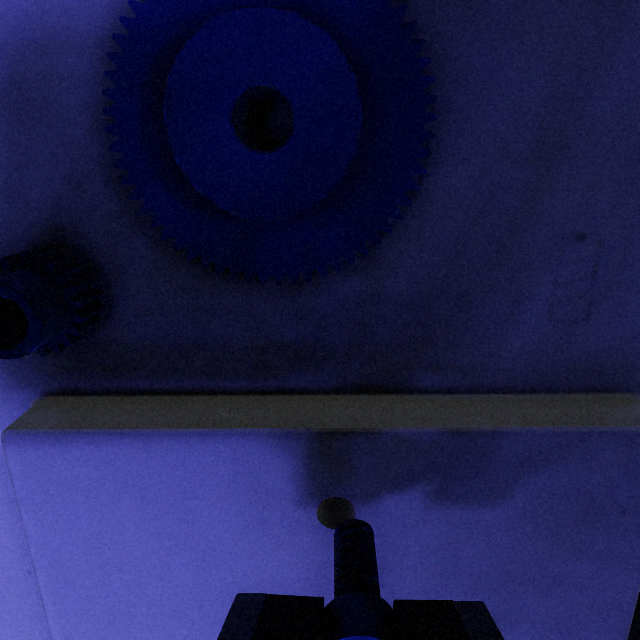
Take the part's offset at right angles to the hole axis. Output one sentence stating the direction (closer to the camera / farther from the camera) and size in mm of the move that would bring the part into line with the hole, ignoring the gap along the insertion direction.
Move it 4.6 mm farther from the camera.

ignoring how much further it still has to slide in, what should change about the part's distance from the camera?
make it farther

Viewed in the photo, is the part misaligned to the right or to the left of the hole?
Right
